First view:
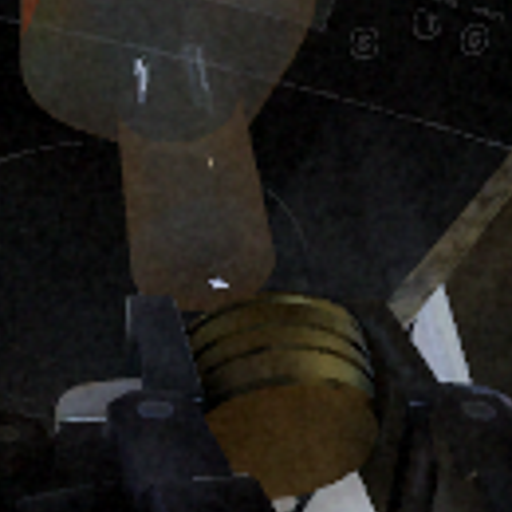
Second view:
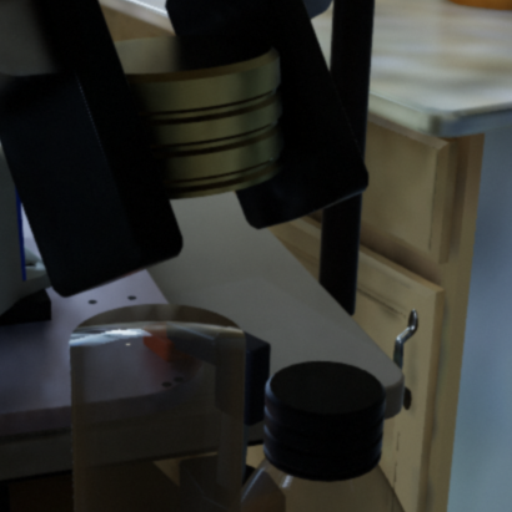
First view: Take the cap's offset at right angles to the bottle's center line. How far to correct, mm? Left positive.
8.0 mm
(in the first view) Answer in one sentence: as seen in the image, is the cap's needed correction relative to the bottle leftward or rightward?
Its needed correction is leftward.
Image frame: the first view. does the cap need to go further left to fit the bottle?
yes
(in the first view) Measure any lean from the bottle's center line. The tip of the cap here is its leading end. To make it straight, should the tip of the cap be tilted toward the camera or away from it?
The tip should be tilted 6° toward the camera.
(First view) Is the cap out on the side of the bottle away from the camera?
No
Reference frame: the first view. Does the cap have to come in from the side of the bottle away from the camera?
No
